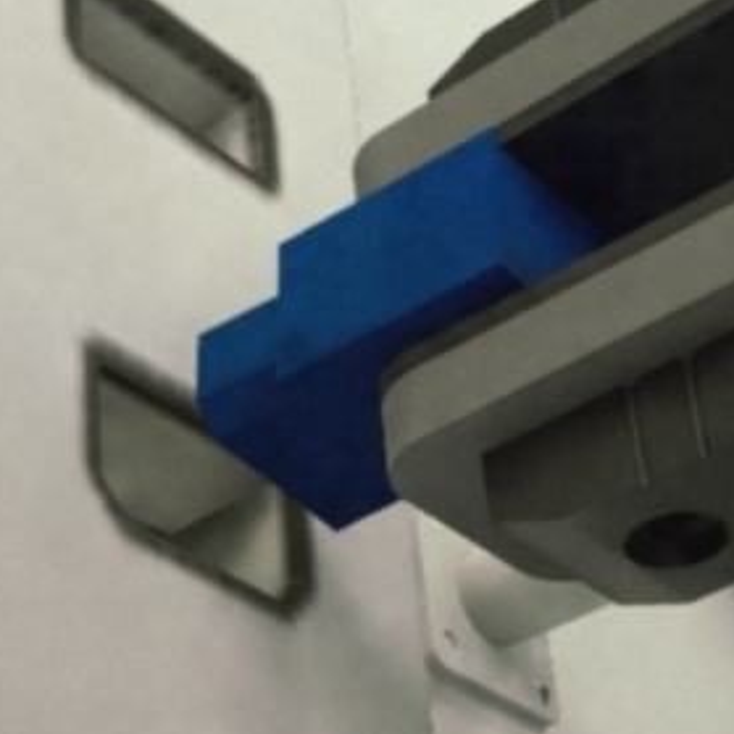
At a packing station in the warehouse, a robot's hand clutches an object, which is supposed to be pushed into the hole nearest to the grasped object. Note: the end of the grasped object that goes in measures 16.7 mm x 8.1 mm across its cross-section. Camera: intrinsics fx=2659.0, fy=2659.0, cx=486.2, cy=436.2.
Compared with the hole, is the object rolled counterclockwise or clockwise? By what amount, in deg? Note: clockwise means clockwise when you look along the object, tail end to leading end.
clockwise, 8°
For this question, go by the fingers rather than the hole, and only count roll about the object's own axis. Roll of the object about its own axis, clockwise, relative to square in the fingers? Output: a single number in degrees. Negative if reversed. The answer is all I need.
8
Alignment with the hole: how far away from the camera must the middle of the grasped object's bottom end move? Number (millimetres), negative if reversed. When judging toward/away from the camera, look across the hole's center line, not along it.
-3.2
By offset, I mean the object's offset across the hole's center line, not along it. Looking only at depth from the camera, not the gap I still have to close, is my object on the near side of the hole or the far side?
It's on the far side.
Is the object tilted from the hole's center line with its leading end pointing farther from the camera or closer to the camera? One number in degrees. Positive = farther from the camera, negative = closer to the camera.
0
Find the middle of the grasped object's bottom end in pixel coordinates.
[276, 442]
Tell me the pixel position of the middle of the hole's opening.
[203, 488]
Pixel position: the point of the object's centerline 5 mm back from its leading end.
[334, 412]
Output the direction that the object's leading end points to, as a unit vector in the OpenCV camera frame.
[-0.81, 0.40, 0.44]
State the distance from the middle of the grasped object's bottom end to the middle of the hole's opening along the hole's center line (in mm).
4.8 mm
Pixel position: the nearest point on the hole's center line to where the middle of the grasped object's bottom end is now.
[258, 459]
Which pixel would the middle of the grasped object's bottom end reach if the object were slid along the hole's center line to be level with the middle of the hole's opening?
[222, 470]
